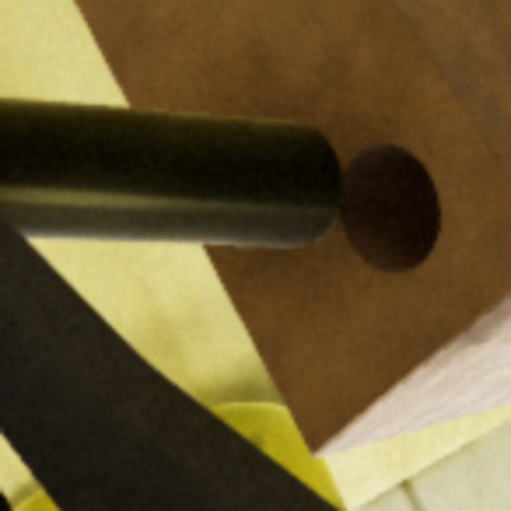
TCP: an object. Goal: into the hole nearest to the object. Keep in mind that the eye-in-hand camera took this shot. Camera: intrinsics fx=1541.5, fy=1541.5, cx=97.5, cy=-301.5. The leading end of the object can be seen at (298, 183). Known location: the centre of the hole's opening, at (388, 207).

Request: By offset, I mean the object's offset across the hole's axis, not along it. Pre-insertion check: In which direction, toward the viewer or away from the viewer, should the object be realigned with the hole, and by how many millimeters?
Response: Toward the viewer, 3.7 mm
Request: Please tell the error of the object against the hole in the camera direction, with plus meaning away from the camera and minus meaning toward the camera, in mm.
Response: +3.7 mm
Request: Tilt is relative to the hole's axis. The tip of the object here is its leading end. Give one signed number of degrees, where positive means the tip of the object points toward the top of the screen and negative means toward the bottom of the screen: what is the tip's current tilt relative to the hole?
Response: -4
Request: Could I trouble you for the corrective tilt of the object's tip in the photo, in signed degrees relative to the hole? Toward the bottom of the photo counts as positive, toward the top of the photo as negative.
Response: -4°
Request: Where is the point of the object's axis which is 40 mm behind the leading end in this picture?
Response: (35, 175)
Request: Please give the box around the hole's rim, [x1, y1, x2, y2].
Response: [338, 143, 440, 273]
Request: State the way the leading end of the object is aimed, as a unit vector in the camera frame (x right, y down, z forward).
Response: [0.72, 0.23, 0.66]
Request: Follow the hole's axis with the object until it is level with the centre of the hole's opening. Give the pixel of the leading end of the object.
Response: (357, 178)
